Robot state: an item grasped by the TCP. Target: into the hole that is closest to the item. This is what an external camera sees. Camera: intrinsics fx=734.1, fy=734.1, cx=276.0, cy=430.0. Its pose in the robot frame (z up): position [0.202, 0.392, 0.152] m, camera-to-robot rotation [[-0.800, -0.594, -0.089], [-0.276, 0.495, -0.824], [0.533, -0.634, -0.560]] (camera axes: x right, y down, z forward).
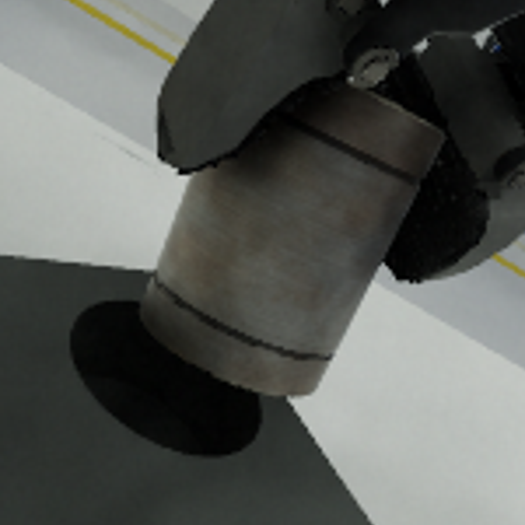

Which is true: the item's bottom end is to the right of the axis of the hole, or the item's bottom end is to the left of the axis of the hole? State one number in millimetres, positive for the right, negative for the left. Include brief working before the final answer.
Lower end at (230,347), hole at (171,373)
Gap along the axis ≈ 13.5 mm
Pushed straight in, it lands at (206,381)
Its miss has a component of 32.5 px to the right
Scale that way ≈ 3.68 px/mm
Offset = 32.5 / 3.68 = 8.8 mm
Answer: 8.8

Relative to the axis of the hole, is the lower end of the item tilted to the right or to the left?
right

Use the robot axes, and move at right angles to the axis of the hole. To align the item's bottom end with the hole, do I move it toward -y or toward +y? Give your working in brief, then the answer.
Move to the right ≈ -8.8 mm, along [-1.00, -0.06, 0.00]
Move further from the camera ≈ -6.6 mm, along [0.06, -1.00, 0.00]
y: -8.8 × -0.06 + -6.6 × -1.0 = 7.1 mm
Answer: +y

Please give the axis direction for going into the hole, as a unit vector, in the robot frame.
[0.00, 0.00, -1.00]

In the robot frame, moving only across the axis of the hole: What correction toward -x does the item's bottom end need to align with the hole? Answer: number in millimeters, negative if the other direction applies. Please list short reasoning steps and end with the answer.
Move to the right ≈ -8.8 mm, along [-1.00, -0.06, 0.00]
Move further from the camera ≈ -6.6 mm, along [0.06, -1.00, 0.00]
x: -8.8 × -1.0 + -6.6 × 0.06 = 8.4 mm
Answer: -8.4

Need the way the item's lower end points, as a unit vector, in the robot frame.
[-0.20, 0.21, -0.96]

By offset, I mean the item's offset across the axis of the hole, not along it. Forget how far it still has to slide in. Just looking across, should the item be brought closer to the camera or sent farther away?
closer

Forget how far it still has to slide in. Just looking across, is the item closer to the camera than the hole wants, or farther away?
farther away

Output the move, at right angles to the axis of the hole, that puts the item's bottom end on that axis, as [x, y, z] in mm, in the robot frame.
[8.4, 7.1, 0.0]

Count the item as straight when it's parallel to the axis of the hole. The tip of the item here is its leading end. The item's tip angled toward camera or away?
toward

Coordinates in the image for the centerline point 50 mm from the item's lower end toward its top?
(310,167)

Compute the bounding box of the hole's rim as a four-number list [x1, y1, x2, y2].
[70, 300, 261, 456]

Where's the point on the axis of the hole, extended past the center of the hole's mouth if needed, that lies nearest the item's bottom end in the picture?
(195,338)
